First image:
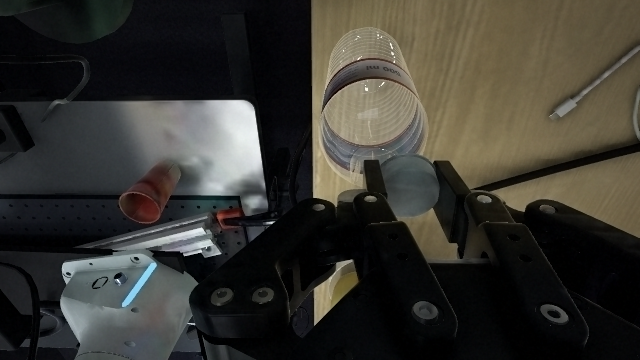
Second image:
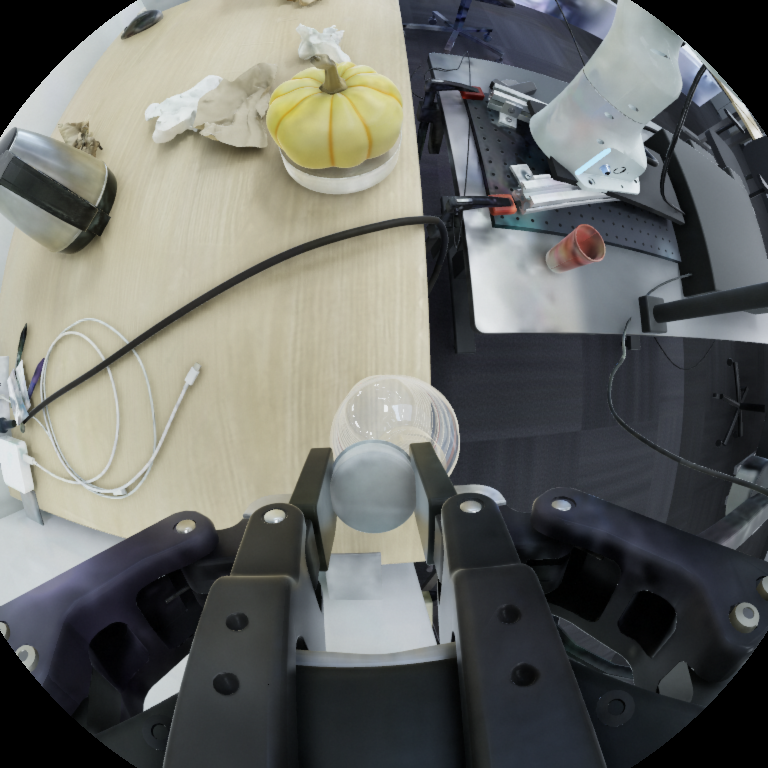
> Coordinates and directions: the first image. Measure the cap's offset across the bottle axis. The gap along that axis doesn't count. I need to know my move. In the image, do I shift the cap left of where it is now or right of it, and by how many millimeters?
Left of it, 13.0 mm
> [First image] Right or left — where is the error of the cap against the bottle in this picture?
Right
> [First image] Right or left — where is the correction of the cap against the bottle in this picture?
Left
